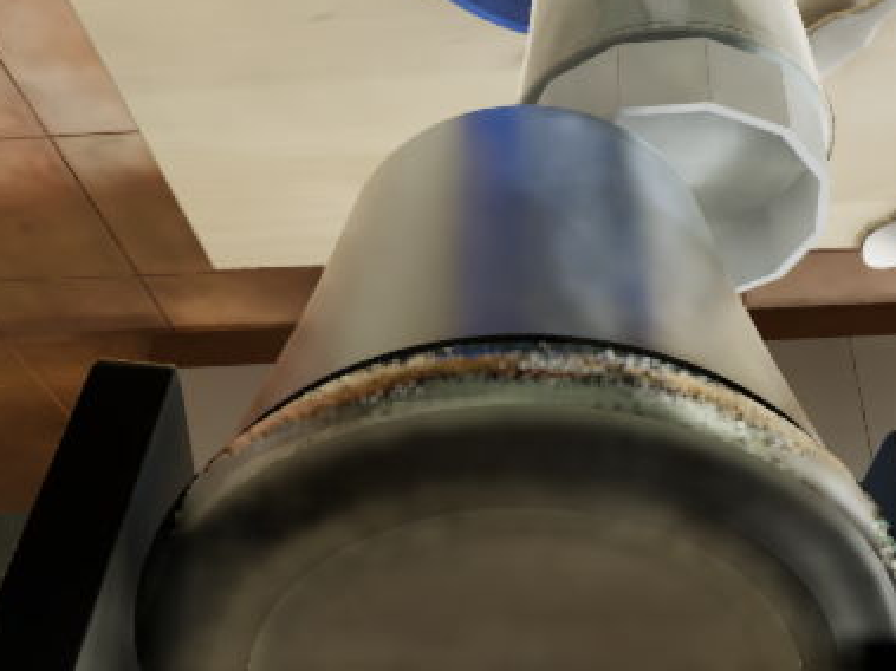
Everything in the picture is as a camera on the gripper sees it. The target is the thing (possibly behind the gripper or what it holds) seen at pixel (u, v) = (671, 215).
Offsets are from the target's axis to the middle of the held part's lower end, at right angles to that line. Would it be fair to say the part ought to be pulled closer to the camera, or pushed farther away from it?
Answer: pushed
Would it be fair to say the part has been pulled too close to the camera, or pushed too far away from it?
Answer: pulled
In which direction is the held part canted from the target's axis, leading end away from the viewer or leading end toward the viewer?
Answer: away
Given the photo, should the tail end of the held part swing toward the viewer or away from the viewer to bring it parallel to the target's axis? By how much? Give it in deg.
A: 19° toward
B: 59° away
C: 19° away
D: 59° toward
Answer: C
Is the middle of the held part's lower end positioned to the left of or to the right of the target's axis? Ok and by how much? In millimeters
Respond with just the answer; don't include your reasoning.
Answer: 19.7 mm left
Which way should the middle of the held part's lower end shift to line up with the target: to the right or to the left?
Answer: right
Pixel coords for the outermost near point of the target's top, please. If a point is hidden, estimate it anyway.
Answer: (680, 100)
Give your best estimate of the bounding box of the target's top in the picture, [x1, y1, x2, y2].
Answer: [514, 101, 830, 306]
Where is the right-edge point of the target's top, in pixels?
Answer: (832, 215)
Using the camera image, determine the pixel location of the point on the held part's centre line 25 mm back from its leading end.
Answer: (525, 394)
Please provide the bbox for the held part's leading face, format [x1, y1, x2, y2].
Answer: [343, 103, 709, 409]
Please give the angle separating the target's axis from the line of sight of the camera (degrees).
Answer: 50
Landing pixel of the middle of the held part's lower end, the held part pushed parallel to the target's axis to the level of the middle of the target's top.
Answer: (529, 197)
